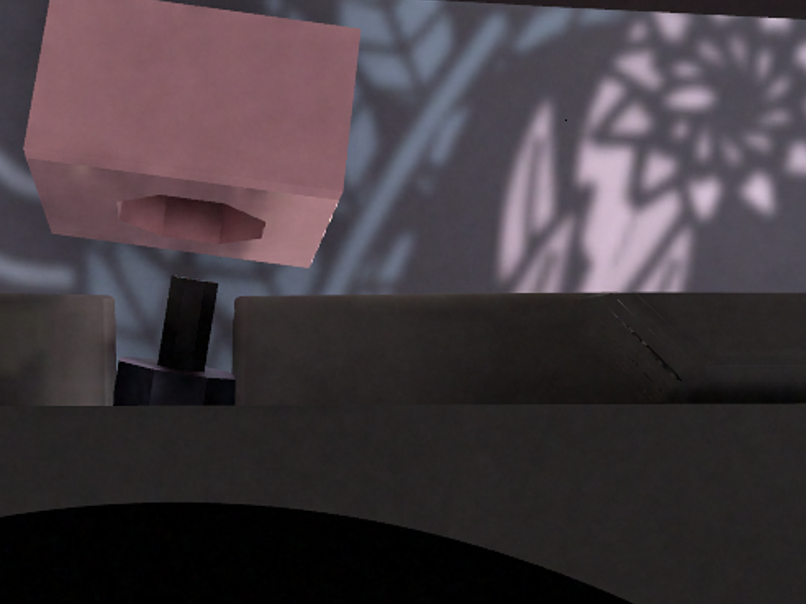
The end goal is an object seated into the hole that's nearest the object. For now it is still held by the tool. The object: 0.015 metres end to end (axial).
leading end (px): (194, 279)
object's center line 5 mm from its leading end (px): (184, 342)
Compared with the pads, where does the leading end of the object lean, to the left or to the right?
right
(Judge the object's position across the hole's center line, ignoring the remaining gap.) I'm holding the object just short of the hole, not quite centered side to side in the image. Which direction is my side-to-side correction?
Leftward.
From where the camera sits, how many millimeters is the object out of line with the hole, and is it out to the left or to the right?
0.9 mm, to the right
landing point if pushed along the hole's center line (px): (199, 243)
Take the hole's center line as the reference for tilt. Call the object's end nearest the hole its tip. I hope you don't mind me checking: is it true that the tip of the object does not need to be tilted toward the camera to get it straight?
Yes
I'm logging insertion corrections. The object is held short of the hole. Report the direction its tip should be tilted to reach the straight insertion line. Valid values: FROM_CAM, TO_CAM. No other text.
FROM_CAM
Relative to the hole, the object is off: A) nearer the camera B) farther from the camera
B
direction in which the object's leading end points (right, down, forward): [0.16, -0.99, -0.01]
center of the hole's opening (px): (191, 220)
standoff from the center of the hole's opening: 2.9 mm
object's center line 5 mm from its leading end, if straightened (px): (186, 341)
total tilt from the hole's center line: 14 deg
